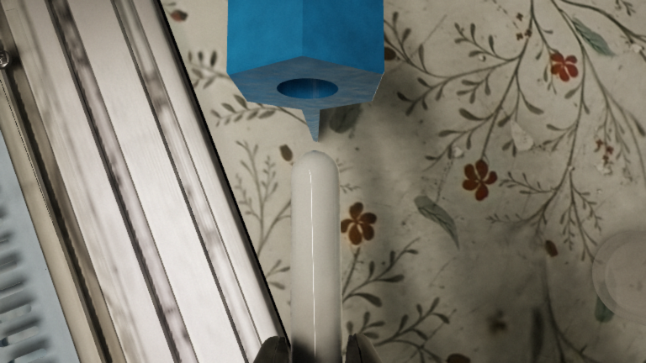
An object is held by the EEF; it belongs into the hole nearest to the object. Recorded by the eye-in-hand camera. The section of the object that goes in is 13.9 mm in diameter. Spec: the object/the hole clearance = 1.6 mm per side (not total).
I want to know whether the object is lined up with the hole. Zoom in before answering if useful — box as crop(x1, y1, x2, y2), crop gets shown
crop(140, 20, 440, 320)
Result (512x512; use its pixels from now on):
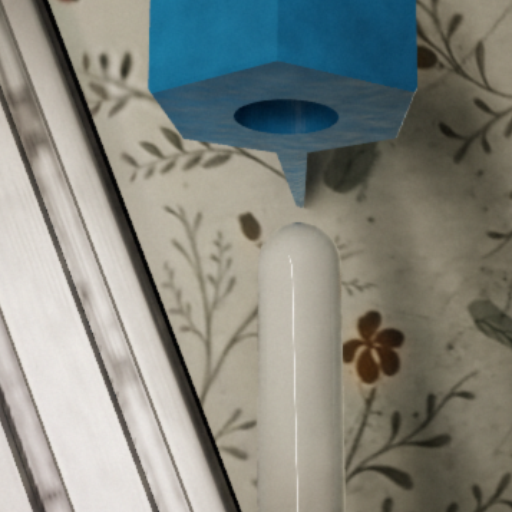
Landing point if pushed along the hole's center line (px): (299, 114)
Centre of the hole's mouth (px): (286, 118)
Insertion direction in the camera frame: [0.00, -1.00, 0.08]
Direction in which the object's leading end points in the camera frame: [-0.01, -1.00, -0.05]
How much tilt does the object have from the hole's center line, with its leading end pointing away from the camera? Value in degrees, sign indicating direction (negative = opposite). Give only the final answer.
-8
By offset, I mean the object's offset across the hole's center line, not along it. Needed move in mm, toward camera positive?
-1.7 mm
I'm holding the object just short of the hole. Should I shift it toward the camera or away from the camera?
I should shift it away from the camera.
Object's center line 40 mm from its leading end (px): (300, 469)
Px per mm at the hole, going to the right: 6.1
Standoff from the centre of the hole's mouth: 17.5 mm
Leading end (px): (299, 222)
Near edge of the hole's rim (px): (285, 99)
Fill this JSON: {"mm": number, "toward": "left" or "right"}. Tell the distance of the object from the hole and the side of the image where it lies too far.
{"mm": 2.1, "toward": "right"}
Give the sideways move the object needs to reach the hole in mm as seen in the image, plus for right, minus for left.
-2.1 mm
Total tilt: 8 deg
